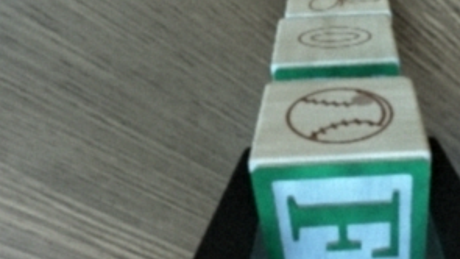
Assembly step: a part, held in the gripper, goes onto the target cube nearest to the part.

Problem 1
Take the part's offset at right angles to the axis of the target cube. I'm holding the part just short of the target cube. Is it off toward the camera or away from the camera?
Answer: It's off toward the camera.
